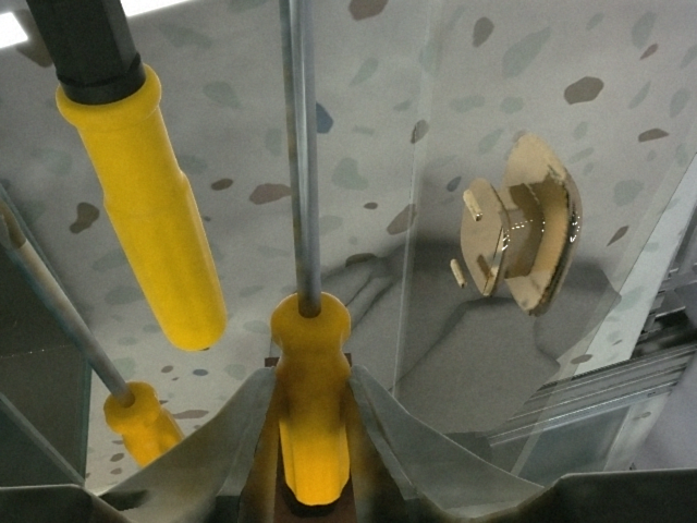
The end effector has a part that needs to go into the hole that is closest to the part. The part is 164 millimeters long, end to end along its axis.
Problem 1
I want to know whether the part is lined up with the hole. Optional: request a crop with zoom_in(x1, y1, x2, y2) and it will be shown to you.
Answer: zoom_in(210, 303, 430, 523)
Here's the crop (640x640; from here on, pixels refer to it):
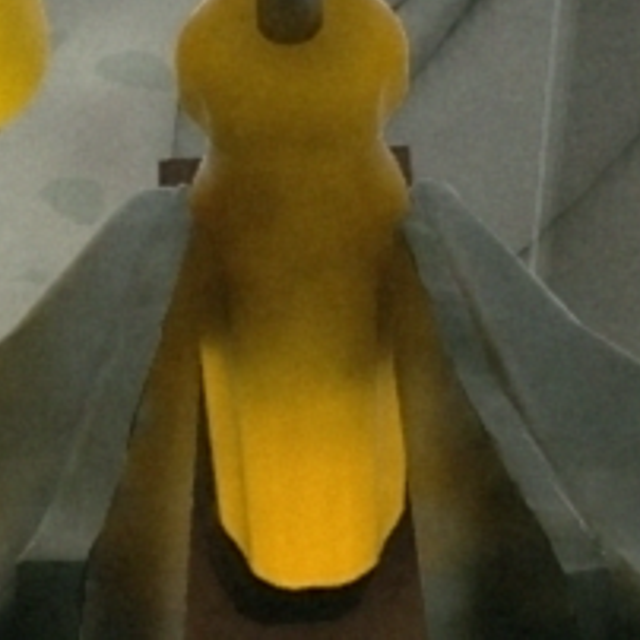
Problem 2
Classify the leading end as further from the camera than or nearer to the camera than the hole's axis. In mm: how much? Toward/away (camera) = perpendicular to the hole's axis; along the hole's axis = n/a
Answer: 0 mm
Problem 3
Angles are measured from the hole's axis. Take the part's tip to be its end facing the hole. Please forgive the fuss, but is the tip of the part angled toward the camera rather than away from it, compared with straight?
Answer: Yes
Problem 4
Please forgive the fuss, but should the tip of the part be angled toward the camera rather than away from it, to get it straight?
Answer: No
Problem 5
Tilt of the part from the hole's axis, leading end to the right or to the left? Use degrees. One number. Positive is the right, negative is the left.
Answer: -1
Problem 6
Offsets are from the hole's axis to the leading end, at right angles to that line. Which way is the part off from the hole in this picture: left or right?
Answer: right
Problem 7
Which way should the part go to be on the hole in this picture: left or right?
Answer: left
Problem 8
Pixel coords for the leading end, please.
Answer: (312, 513)
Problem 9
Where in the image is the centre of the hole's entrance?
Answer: (295, 531)
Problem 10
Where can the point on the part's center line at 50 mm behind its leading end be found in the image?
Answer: (297, 182)
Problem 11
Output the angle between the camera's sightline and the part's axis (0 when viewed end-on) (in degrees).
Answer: 30 degrees
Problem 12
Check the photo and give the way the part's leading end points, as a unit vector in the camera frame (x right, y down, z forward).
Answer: [-0.01, 0.77, 0.64]
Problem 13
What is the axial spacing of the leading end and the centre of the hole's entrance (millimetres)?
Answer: 4 mm
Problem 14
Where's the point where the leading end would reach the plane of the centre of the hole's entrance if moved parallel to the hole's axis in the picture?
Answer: (313, 528)
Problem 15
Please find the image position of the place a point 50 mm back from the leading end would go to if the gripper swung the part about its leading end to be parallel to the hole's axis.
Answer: (297, 266)
